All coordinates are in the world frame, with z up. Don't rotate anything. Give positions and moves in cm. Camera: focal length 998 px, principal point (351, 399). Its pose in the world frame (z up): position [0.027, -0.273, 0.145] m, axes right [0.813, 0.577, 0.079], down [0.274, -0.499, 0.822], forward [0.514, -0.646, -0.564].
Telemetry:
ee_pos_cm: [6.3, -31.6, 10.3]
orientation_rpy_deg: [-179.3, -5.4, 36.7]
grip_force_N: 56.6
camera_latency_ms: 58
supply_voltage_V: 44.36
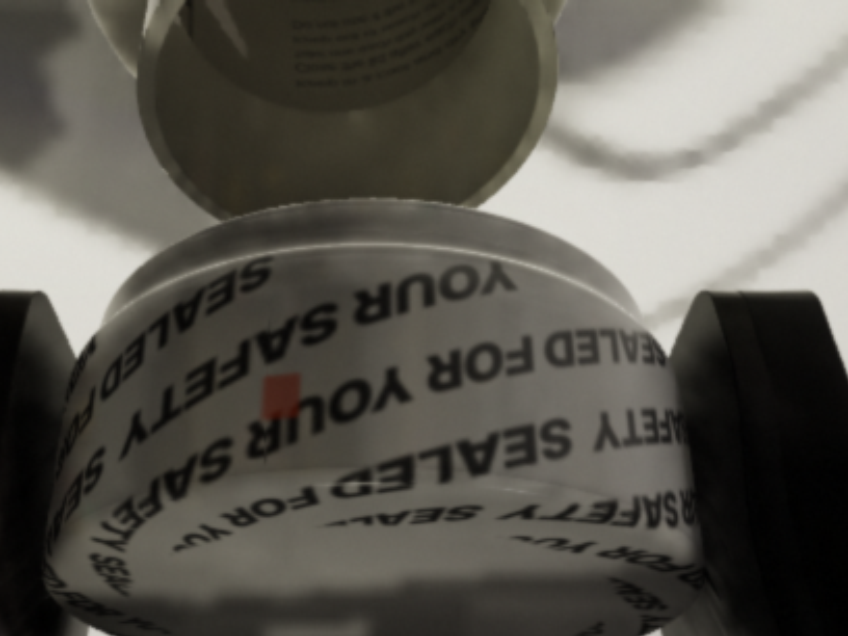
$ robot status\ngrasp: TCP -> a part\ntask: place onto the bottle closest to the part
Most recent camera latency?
58 ms
